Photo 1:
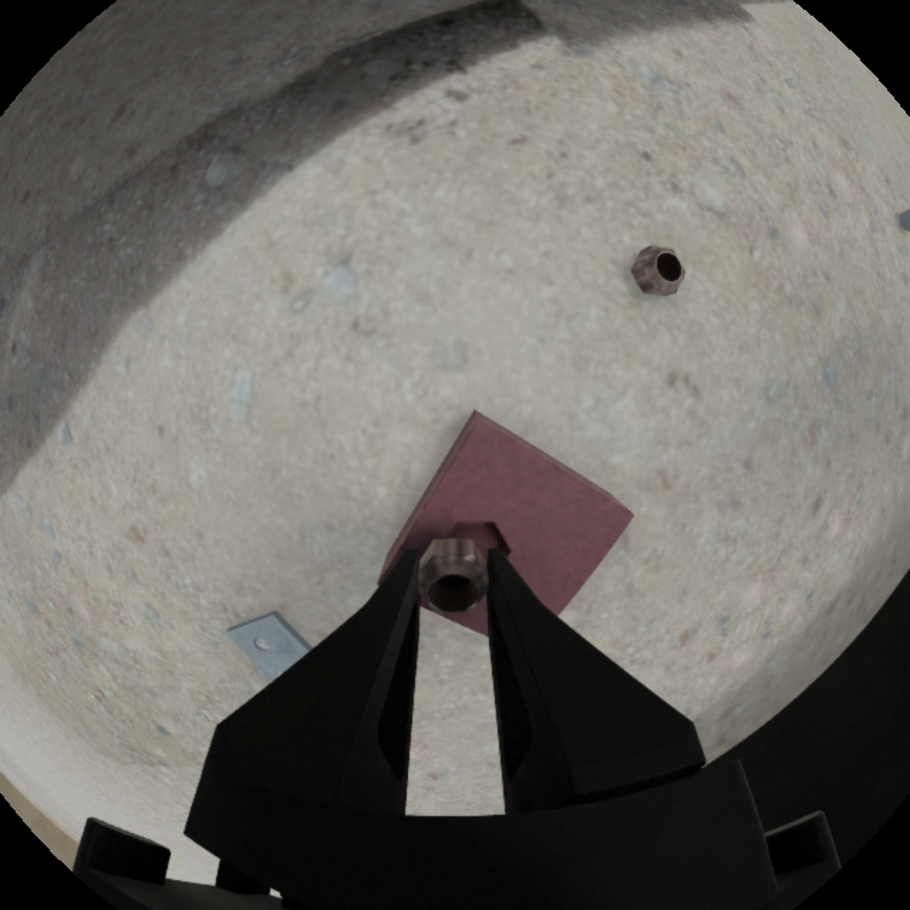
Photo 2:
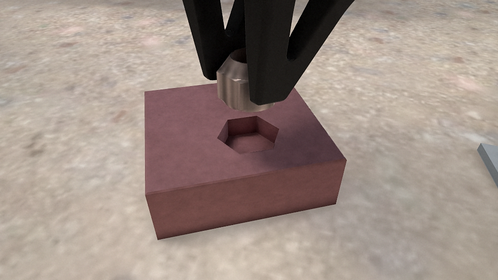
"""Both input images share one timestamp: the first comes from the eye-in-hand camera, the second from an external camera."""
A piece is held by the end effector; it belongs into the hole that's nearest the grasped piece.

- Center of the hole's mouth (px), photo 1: (474, 551)
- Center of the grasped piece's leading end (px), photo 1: (452, 565)
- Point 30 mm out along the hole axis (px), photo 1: (479, 596)
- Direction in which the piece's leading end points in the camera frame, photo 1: [-0.01, -0.25, 0.97]
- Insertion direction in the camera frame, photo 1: [0.00, -0.23, 0.97]
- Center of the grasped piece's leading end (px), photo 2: (249, 97)
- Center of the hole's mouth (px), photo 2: (248, 133)
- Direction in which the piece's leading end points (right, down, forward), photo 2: [-0.01, 0.80, 0.61]
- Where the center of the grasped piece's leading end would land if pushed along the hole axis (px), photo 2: (249, 150)
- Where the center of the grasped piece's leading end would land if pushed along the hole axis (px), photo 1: (452, 532)
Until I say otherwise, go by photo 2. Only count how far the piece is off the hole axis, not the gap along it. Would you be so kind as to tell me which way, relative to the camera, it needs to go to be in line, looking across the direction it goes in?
Away from the camera
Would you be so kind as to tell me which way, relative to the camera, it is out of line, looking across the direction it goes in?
Toward the camera
